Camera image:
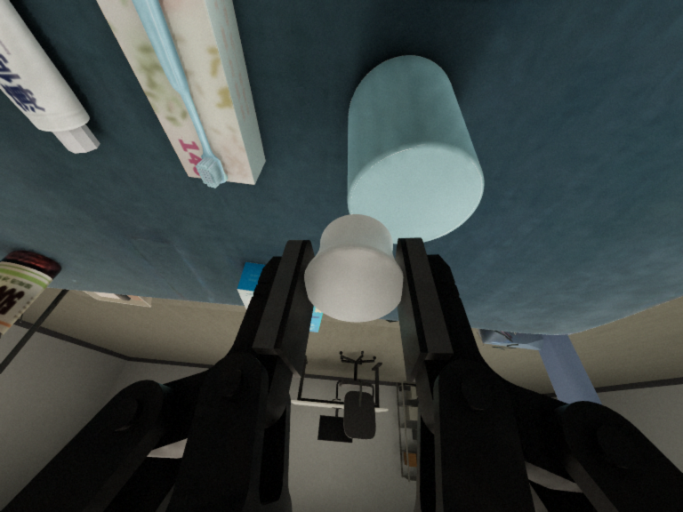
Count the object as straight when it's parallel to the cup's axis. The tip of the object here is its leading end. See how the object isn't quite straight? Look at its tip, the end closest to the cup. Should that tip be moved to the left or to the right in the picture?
Right

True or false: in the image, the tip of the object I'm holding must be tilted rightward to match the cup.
True

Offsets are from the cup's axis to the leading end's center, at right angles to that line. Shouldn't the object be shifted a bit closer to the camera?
No

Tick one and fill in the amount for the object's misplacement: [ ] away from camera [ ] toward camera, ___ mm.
Toward camera, 21.3 mm

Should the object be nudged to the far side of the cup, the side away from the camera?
Yes

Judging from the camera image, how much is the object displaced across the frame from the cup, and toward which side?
25.7 mm toward the left

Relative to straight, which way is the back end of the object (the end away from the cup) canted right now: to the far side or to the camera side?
Camera side

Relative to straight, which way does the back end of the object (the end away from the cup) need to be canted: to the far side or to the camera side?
Far side
